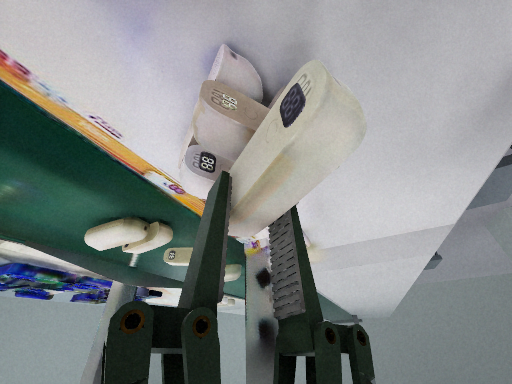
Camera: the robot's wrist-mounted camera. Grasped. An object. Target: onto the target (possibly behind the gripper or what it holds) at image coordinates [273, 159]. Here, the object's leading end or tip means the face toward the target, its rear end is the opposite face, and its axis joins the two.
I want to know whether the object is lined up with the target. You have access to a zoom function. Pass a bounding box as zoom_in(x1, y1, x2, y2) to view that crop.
zoom_in(140, 0, 430, 290)
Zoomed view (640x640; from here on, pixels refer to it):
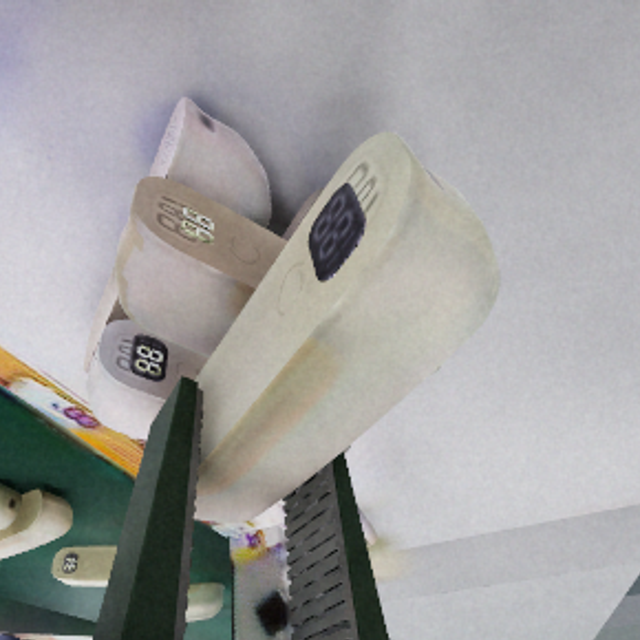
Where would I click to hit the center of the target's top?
(294, 352)
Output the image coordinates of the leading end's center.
(278, 341)
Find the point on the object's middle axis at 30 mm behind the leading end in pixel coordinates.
(290, 427)
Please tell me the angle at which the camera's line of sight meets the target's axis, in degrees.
46°
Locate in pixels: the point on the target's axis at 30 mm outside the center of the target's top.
(304, 433)
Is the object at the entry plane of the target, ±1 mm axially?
No
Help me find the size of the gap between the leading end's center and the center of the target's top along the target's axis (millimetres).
7.3 mm
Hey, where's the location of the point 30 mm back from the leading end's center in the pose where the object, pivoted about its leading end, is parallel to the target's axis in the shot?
(286, 431)
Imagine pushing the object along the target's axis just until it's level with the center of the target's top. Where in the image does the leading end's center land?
(276, 323)
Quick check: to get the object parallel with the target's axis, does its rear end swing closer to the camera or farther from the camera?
Farther
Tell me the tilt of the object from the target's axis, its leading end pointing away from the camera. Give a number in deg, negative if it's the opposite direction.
3
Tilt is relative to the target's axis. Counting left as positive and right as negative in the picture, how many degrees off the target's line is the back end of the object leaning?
-2°
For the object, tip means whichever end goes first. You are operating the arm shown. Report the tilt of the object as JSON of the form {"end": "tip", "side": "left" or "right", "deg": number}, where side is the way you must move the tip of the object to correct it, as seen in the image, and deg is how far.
{"end": "tip", "side": "right", "deg": 2}
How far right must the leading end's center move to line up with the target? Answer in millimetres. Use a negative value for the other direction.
4.4
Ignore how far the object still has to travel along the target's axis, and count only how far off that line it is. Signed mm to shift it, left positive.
-4.4 mm
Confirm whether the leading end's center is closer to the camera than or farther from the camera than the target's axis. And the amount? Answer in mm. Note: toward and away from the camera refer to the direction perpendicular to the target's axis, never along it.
Closer, 12.7 mm
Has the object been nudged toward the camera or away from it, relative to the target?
Toward it
